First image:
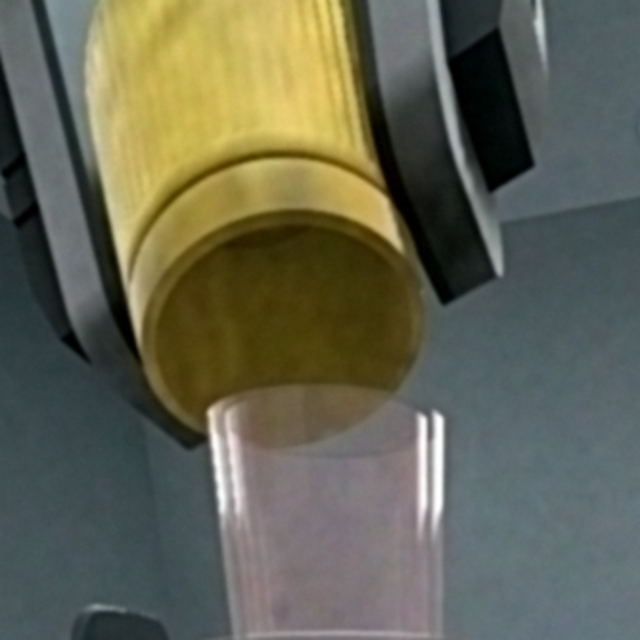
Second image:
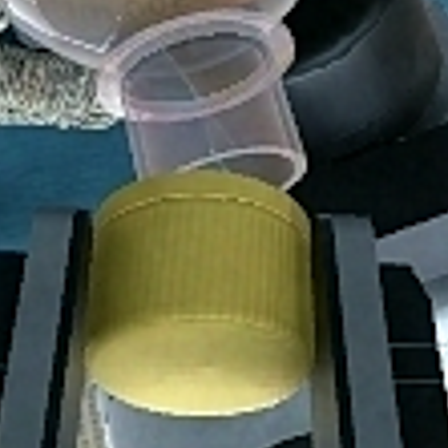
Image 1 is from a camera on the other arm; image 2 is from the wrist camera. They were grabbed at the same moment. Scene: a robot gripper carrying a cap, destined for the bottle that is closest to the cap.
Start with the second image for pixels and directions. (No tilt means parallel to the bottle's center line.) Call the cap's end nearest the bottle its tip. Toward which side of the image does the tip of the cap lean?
Right
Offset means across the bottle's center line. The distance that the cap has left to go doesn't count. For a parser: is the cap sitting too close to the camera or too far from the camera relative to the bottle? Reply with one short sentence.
It is too close to the camera.
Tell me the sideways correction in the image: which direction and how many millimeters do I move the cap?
Right, 5.1 mm
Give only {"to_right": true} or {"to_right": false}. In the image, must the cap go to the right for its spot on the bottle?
{"to_right": true}
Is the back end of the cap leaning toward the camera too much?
Yes
